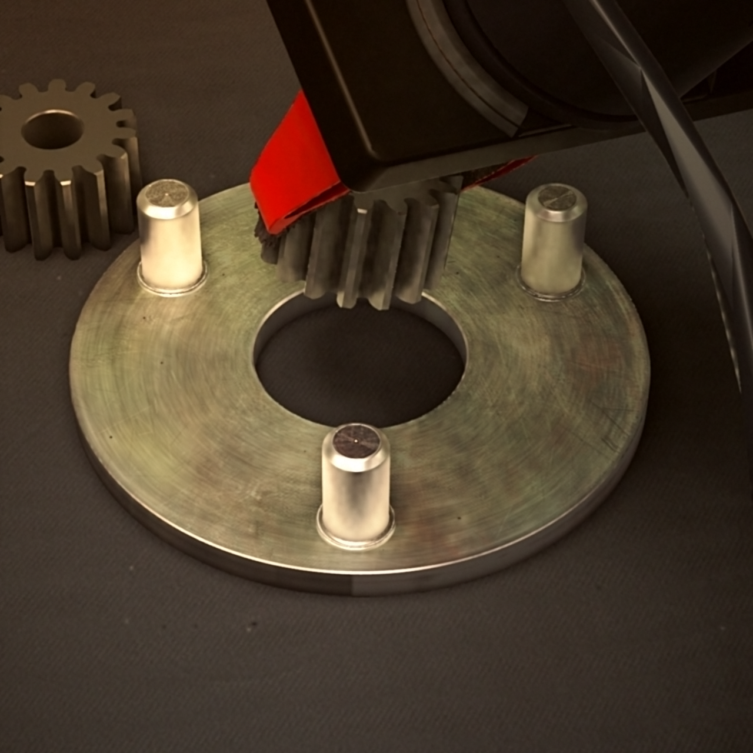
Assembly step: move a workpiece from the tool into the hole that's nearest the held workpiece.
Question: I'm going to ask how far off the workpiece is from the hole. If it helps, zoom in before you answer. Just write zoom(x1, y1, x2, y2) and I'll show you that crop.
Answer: zoom(160, 140, 530, 510)
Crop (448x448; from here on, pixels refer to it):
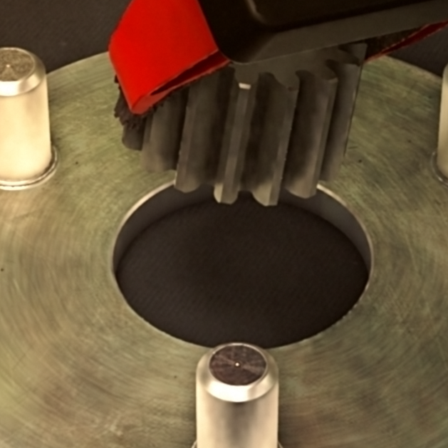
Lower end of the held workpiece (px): [232, 143]
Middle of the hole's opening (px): [242, 255]
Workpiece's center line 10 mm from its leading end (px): [240, 98]
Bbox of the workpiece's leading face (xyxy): [121, 84, 343, 207]
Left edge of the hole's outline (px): [111, 255]
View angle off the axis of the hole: 46°
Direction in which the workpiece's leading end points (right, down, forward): [-0.15, 0.81, 0.57]
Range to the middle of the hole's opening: 53.4 cm
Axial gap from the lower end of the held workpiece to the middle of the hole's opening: 31.1 mm
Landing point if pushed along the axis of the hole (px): [232, 263]
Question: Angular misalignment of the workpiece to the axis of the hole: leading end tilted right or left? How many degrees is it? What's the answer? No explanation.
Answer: 8° left
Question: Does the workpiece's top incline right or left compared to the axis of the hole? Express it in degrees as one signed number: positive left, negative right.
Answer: -8
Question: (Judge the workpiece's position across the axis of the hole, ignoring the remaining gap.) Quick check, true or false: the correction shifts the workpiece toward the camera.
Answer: False
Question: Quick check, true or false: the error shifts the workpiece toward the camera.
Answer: True
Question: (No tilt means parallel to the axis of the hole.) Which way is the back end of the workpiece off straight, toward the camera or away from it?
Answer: Away from the camera, by 10°.
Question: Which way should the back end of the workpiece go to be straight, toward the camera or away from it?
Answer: Toward the camera, by 10°.
